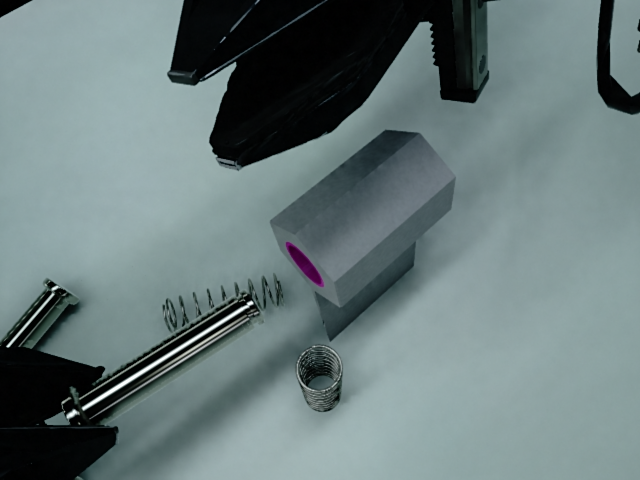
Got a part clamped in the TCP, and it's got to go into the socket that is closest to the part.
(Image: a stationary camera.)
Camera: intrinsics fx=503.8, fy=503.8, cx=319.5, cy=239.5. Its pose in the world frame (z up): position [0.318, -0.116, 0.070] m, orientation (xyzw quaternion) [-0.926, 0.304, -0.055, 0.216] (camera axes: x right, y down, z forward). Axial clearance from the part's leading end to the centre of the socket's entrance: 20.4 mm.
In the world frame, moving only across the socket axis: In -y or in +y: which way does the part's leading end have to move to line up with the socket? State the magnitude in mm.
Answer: 0.9 mm +y

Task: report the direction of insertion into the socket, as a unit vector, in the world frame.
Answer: [0.99, 0.11, 0.00]

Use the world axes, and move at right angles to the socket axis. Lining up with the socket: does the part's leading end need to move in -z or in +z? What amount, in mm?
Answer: 3.4 mm -z

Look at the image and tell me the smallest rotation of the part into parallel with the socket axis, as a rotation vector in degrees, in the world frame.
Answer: [0, 1, 9]

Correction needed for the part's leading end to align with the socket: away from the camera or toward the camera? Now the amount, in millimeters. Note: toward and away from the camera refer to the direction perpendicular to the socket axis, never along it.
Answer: 3.5 mm away

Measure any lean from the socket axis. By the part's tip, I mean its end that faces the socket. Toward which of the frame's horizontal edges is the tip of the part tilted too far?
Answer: Toward the bottom edge

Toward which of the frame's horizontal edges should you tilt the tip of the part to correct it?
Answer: Toward the top edge

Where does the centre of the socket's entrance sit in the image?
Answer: (304, 264)

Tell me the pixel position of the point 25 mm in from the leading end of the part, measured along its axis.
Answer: (182, 350)

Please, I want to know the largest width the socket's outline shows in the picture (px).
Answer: 50

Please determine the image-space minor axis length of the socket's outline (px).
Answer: 11

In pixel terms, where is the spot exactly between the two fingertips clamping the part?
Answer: (110, 403)

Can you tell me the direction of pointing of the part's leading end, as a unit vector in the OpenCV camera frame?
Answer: [0.83, -0.52, 0.20]

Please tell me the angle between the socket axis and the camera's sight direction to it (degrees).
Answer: 77

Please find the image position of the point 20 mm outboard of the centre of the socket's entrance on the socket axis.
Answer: (256, 305)

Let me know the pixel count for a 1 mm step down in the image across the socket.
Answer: 3.1

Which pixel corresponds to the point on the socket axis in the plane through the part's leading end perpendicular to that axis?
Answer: (255, 306)

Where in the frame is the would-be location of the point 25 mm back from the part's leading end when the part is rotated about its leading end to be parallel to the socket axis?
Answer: (189, 360)
